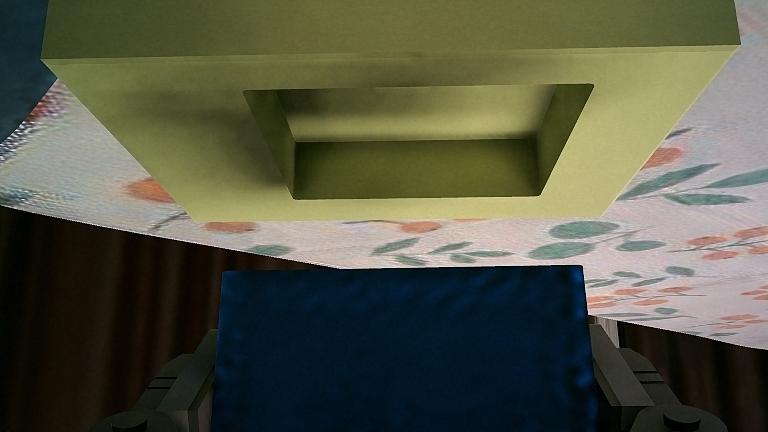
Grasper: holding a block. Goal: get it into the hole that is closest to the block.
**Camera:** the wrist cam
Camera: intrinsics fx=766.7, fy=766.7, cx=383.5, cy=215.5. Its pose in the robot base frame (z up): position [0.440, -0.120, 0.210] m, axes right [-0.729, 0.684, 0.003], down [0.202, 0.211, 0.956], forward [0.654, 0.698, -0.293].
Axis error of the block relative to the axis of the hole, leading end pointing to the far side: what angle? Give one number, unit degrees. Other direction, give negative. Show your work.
If it were straight, the block would be seen about 80° from end-on
It's seen about 75° from end-on
Its back end leans 80 - 75 = 5° to the near side, so its leading end points to the far side
=> 5
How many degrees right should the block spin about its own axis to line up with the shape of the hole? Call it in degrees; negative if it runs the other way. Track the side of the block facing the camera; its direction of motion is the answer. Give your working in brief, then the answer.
Across its leading end, its midline runs from (255, 317) to (553, 312)
Matched to the hole, that would run from (255, 317) to (553, 312)
So it's rolled about 0°
=> 0
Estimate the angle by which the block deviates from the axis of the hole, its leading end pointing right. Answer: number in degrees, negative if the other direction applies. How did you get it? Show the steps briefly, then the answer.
Leading end at (403, 315)
20 mm back along its center line: (405, 411)
If it were straight, that would be at (404, 412)
The difference has a component of 0.6 px right
At about 4.92 px/mm, that's 0.6 / 4.92 = 0.1 mm
Its back end leans asin(0.1 / 20) = 0° that way
=> 0
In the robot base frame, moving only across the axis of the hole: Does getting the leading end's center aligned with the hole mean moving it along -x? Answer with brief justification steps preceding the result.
Move right ≈ 3.2 mm, along [-0.75, 0.66, 0.00]
Move to the far side ≈ -3.0 mm, along [0.66, 0.75, 0.00]
x: 3.2 × -0.75 + -3.0 × 0.66 = -4.4 mm
=> yes
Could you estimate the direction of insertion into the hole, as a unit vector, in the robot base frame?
[0.00, 0.00, -1.00]
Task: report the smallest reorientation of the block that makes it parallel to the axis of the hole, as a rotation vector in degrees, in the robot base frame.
[-4, 4, 0]
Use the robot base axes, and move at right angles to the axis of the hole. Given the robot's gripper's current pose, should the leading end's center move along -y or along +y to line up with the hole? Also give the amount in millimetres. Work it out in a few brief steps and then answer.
Move right ≈ 3.2 mm, along [-0.75, 0.66, 0.00]
Move to the far side ≈ -3.0 mm, along [0.66, 0.75, 0.00]
y: 3.2 × 0.66 + -3.0 × 0.75 = -0.1 mm
=> 0.1 mm -y
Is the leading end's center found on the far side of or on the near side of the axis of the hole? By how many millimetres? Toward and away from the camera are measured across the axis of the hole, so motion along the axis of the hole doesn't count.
3.0 mm to the far side
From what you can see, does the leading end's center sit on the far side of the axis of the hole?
yes
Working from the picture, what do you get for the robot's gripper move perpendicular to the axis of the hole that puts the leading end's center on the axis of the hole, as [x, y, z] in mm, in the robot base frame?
[-4.4, -0.1, 0.0]
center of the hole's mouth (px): (416, 152)
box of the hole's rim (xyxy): [241, 83, 596, 199]
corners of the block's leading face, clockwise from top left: (220, 270), (584, 264), (532, 346), (279, 349)
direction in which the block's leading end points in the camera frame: [-0.01, -0.92, 0.38]
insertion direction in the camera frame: [0.00, -0.96, 0.29]
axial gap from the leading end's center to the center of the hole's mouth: 35.8 mm
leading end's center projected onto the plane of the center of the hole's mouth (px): (402, 157)
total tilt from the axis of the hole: 5°
